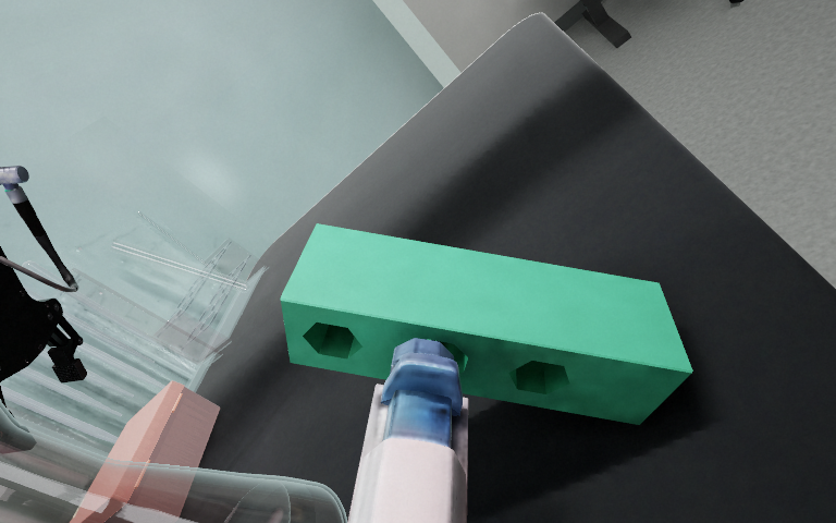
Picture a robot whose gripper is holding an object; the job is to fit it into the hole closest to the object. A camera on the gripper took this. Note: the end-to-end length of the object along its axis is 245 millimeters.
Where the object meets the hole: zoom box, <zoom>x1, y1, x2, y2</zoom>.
<zoom>290, 193, 620, 523</zoom>
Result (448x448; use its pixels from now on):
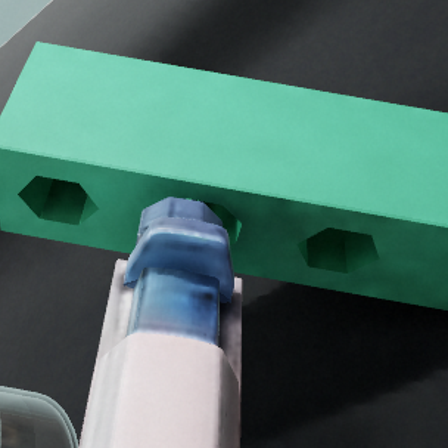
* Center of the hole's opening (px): (197, 226)
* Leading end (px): (180, 225)
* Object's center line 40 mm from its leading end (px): (160, 418)
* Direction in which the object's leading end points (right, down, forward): [0.09, -0.59, 0.80]
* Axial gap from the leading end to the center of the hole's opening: 5 mm
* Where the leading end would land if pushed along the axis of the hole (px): (183, 207)
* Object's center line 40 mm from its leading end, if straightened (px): (151, 428)
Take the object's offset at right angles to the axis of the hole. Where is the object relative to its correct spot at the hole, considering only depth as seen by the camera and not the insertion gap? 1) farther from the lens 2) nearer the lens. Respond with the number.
2
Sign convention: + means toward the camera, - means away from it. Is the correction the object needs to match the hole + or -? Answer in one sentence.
The correction is -.
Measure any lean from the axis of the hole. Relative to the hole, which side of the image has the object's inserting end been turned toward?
Left
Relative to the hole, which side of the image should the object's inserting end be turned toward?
Right
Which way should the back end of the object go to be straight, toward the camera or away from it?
Away from the camera, by 7°.
